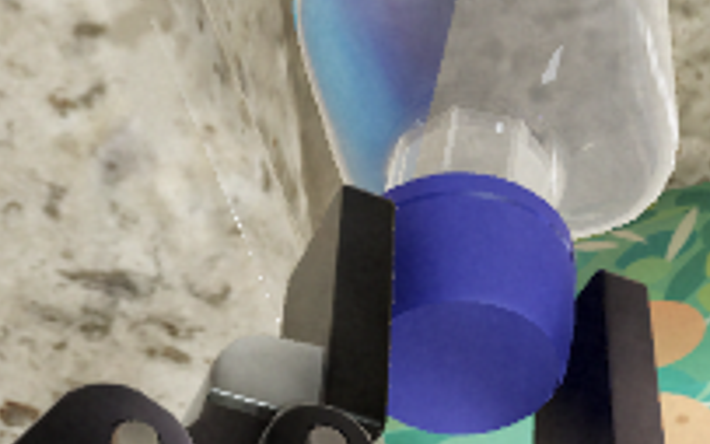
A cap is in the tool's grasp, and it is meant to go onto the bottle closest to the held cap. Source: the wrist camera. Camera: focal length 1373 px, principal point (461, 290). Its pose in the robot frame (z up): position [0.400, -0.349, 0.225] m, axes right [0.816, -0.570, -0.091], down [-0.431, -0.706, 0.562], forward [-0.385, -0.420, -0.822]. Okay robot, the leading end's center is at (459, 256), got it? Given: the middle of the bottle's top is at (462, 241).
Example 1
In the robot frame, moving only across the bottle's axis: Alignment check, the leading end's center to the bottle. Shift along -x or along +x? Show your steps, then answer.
Move right ≈ 0.1 mm, along [0.73, -0.68, 0.00]
Move to the far side ≈ 2.2 mm, along [-0.68, -0.73, 0.00]
x: 0.1 × 0.73 + 2.2 × -0.68 = -1.4 mm
Answer: -x
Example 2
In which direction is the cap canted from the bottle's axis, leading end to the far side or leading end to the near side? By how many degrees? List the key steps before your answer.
If it were straight, the cap would be seen about 33° from end-on
It's seen about 42° from end-on
Its tail end leans 42 - 33 = 9° to the far side, so its leading end points to the near side
Answer: 9° to the near side
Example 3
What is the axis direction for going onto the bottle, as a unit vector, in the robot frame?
[0.00, 0.00, -1.00]
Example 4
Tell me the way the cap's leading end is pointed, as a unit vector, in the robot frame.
[0.01, 0.19, -0.98]
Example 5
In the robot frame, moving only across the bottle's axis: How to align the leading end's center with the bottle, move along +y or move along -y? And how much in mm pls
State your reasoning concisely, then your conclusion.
Move right ≈ 0.1 mm, along [0.73, -0.68, 0.00]
Move to the far side ≈ 2.2 mm, along [-0.68, -0.73, 0.00]
y: 0.1 × -0.68 + 2.2 × -0.73 = -1.7 mm
Answer: 1.7 mm -y
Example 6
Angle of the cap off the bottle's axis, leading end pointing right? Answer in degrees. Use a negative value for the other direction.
-7
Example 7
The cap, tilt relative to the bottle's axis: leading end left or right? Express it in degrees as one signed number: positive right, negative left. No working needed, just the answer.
-7
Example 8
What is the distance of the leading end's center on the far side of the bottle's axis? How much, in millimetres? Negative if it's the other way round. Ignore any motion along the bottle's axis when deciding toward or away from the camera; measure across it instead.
-2.2
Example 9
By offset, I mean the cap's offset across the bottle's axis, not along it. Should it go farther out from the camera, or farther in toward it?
Farther out from the camera, 2.2 mm.
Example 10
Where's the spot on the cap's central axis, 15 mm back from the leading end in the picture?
(459, 334)
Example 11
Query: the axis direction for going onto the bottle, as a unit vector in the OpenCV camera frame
[0.09, -0.56, 0.82]
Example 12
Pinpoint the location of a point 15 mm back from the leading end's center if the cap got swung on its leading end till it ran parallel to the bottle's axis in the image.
(448, 320)
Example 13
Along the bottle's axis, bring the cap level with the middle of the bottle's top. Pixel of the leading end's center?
(463, 228)
